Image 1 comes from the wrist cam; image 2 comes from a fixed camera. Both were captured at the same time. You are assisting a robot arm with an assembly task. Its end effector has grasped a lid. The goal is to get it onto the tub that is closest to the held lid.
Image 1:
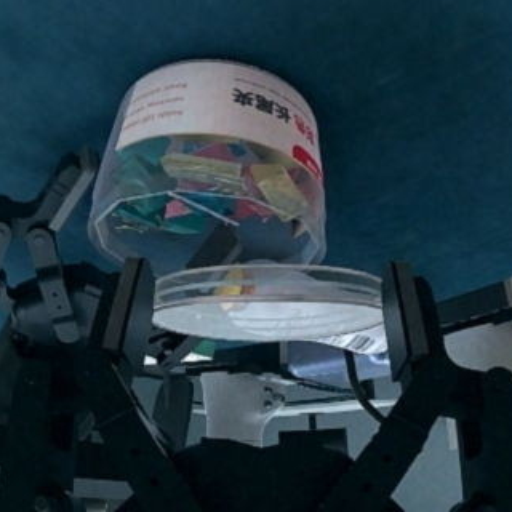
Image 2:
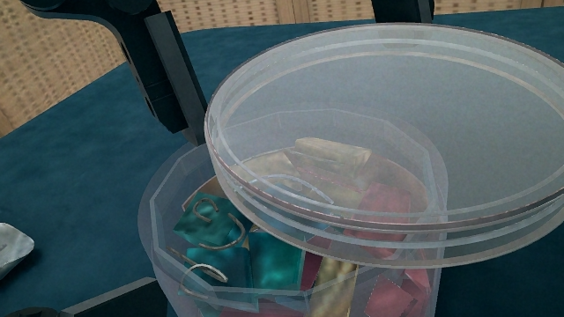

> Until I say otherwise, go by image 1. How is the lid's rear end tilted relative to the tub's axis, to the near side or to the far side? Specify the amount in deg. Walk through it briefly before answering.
If it were straight, the lid would be seen about 72° from end-on
It's seen about 77° from end-on
Its rear end leans 77 - 72 = 5° to the far side, so its leading end points to the near side
Answer: 5° to the far side

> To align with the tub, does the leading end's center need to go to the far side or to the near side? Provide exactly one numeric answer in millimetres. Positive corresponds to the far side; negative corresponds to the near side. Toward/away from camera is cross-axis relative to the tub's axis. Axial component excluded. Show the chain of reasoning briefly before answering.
Image 1: leading end at (268, 298), tub at (206, 249)
Image 2: leading end at (381, 125), tub at (287, 175)
Let g be the gap along the axis, d the offset away from image 1's camera, and s the offset to the right in image 1
s ≈ 26.4 mm
In image 1 it looks 18.9 mm out along the axis: 0.92 g + 0.4 d - 0.03 s = 18.9
In image 2 it looks 8.9 mm out along the axis: 0.8 g - 0.56 d + 0.2 s = 8.9
Solving: g = 14.9 mm, d = 14.9 mm
Answer: -14.9

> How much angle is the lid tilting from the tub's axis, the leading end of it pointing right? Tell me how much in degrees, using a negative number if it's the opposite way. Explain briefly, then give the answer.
Leading end at (268, 298)
10 mm back along its center line: (269, 321)
If it were straight, that would be at (269, 320)
The difference has a component of 0.3 px right
At about 2.43 px/mm, that's 0.3 / 2.43 = 0.1 mm
Its rear end leans asin(0.1 / 10) = 1° that way, so its leading end points left
Answer: -1
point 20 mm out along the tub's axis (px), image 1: (203, 296)
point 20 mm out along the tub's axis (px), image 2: (276, 122)
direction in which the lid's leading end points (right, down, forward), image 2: [0.12, 0.78, 0.62]
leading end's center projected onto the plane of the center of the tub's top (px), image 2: (382, 166)
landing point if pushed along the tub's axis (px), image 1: (268, 265)
